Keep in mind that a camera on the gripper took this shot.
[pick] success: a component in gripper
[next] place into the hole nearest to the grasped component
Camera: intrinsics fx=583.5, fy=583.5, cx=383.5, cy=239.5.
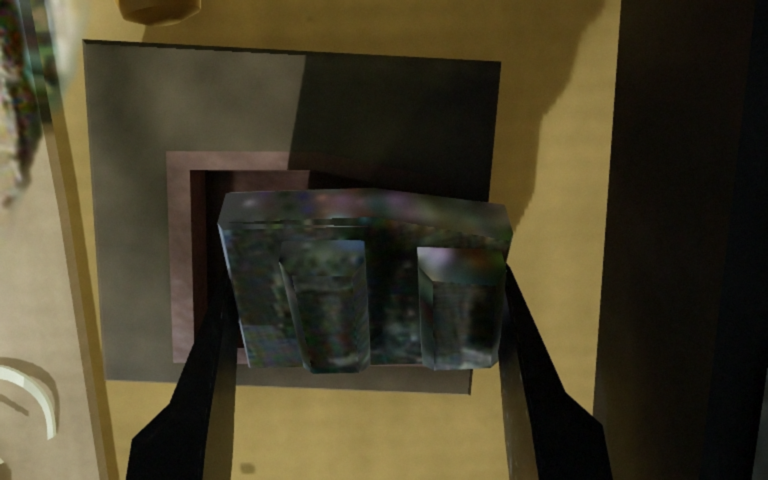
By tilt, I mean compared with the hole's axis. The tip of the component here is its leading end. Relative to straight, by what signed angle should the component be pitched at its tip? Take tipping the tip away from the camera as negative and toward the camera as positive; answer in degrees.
-27°

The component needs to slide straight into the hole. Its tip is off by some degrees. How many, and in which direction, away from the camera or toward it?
27 degrees, toward the camera.

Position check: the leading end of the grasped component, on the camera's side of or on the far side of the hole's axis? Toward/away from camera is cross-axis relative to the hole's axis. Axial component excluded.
Camera's side

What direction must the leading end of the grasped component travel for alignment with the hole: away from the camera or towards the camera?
Away

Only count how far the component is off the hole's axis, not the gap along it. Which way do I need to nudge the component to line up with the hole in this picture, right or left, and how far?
Left, 13 mm

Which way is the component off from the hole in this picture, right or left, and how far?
Right, 13 mm

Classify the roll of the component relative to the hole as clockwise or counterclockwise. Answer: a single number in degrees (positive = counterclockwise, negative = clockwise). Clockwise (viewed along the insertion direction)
+2

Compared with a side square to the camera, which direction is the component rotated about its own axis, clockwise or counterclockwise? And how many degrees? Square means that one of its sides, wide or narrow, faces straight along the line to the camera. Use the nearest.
Clockwise, 1°

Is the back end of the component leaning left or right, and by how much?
Right, 8°

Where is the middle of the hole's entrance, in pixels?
(308, 263)

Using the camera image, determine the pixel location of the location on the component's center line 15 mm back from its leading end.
(368, 319)

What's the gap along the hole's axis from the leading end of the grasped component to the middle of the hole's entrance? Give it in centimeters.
1.1 cm

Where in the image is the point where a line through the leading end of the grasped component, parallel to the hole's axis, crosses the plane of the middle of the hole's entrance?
(368, 253)

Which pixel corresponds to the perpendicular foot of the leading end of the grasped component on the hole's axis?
(302, 276)

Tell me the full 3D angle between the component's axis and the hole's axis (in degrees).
28°
